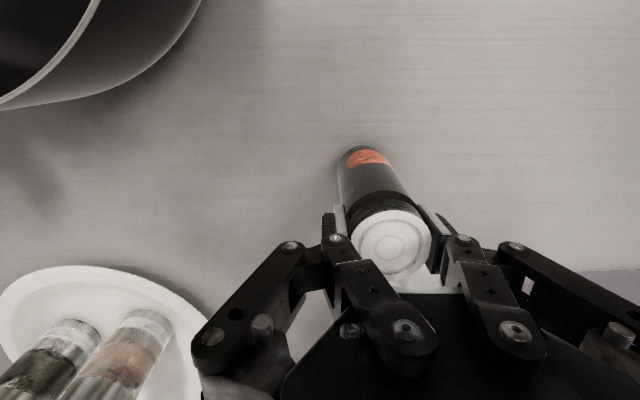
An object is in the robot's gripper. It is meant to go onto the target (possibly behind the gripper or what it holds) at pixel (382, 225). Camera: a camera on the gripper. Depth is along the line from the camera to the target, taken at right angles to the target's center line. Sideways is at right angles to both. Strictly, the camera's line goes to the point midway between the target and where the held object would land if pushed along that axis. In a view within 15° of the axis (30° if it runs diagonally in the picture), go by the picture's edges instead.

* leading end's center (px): (384, 234)
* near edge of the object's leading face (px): (372, 201)
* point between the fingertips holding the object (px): (377, 218)
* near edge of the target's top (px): (370, 192)
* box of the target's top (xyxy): [343, 190, 421, 257]
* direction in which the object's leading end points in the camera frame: [0.00, -0.43, 0.91]
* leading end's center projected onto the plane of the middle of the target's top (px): (383, 231)
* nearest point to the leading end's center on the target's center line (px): (383, 228)
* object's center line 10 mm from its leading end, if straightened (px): (388, 245)
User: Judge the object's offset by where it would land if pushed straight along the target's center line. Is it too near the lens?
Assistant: No
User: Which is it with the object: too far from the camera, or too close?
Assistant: Too far from the camera, 3.6 mm.
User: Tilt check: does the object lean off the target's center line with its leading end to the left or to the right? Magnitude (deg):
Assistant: left, 1 degree
